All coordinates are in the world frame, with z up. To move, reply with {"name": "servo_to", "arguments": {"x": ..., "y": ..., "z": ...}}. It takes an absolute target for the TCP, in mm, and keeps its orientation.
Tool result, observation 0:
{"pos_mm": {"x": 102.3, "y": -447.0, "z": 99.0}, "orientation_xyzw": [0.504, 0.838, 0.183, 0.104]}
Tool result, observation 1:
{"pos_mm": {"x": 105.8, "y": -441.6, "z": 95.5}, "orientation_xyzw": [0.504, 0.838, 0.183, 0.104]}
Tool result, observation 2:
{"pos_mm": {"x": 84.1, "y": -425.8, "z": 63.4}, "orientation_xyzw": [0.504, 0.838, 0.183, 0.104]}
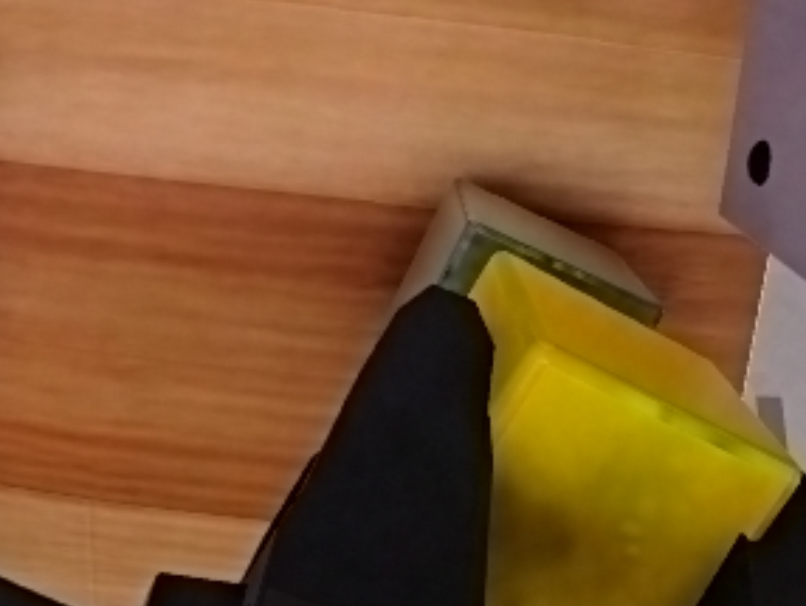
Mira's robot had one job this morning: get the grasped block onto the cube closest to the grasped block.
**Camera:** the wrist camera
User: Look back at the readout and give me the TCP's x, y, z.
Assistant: {"x": 84.1, "y": -425.8, "z": 63.4}

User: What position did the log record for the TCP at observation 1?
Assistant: {"x": 105.8, "y": -441.6, "z": 95.5}

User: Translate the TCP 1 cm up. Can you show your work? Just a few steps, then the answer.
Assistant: Now at {"x": 84.1, "y": -425.8, "z": 63.4}
Move by {"x": 0.0, "y": 0.0, "z": 10.0}
x: 84.1 + 0.0 = 84.1
y: -425.8 + 0.0 = -425.8
z: 63.4 + 10.0 = 73.4
Answer: {"name": "servo_to", "arguments": {"x": 84.1, "y": -425.8, "z": 73.4}}
